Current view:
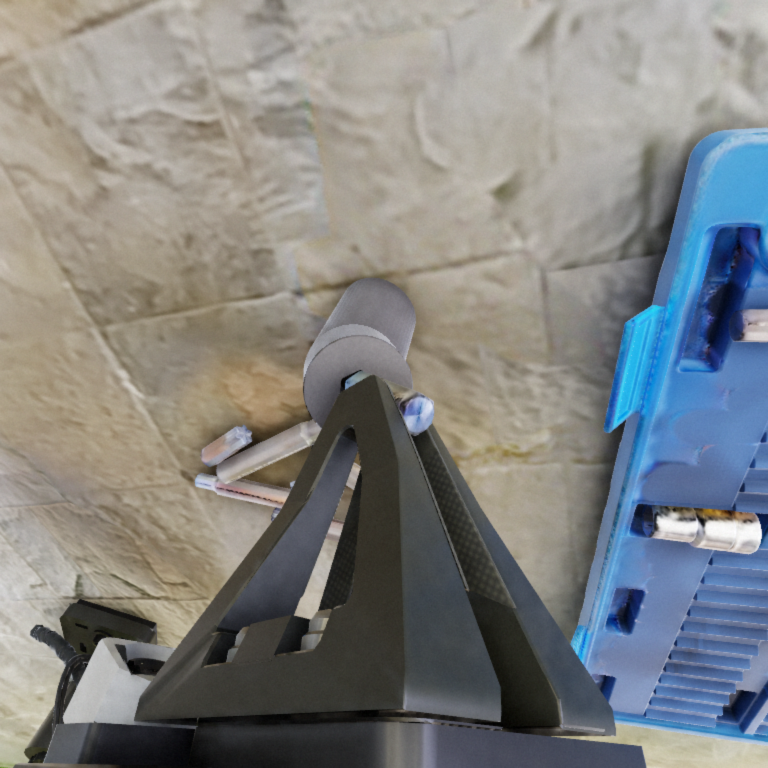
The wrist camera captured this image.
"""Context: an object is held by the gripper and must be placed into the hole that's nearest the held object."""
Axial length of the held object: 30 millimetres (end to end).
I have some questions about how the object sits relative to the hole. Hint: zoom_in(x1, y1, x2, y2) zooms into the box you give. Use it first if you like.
zoom_in(290, 330, 430, 470)
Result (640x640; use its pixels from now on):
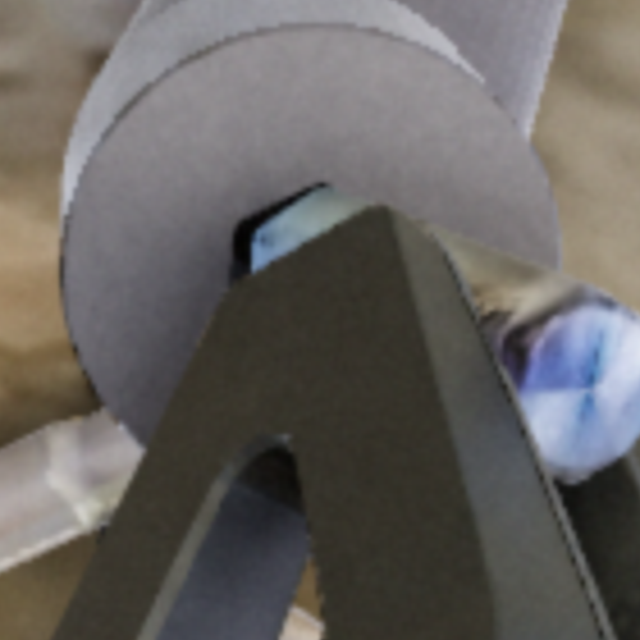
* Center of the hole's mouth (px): [315, 274]
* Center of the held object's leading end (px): [315, 268]
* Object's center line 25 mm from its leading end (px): [537, 366]
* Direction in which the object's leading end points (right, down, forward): [-0.53, -0.21, 0.82]
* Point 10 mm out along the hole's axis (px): [331, 320]
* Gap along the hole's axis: 1.9 mm
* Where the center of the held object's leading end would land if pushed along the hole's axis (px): [312, 260]
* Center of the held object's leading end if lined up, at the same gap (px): [318, 282]

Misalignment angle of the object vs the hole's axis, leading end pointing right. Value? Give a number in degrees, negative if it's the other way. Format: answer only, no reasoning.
-23

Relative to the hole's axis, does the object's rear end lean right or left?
Right
